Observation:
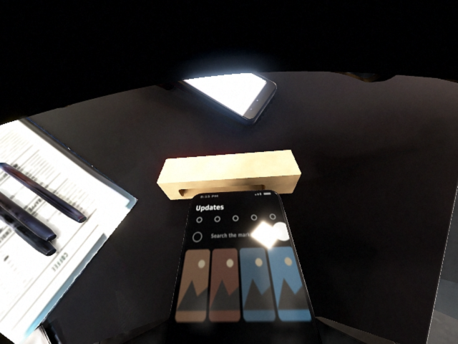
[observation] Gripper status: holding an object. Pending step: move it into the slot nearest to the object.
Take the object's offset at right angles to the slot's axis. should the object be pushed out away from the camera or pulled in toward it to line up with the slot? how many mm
pushed out away from the camera, 4.2 mm

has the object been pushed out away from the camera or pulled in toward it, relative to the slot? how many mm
pulled in toward the camera, 4.2 mm
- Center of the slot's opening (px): (221, 190)
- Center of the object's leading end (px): (234, 192)
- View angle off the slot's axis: 57 degrees
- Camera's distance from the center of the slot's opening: 13.2 cm
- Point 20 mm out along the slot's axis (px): (220, 211)
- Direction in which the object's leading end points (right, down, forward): [-0.01, -0.76, 0.65]
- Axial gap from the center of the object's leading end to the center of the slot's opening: 4.8 mm
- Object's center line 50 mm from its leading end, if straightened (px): (237, 258)
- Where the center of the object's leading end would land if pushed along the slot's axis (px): (234, 188)
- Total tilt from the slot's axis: 1 degree
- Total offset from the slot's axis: 12.4 mm
